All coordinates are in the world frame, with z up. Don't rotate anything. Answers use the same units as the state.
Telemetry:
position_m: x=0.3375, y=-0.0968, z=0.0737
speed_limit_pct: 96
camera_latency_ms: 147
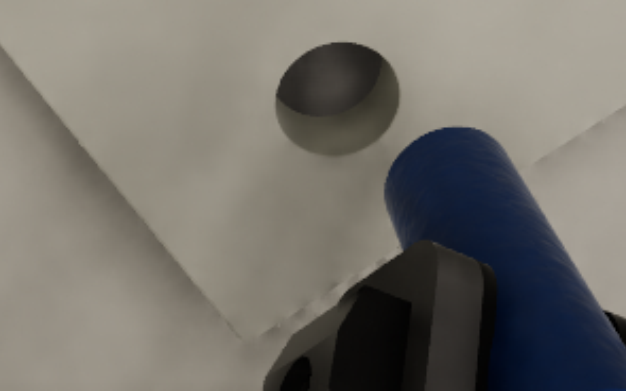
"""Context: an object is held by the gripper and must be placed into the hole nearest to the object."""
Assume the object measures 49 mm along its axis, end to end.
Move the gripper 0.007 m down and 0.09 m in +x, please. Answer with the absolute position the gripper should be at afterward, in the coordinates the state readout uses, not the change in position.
x=0.4275, y=-0.0968, z=0.0667

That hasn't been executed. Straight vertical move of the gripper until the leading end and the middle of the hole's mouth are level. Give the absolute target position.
x=0.3375, y=-0.0968, z=0.0497

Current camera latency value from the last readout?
147 ms
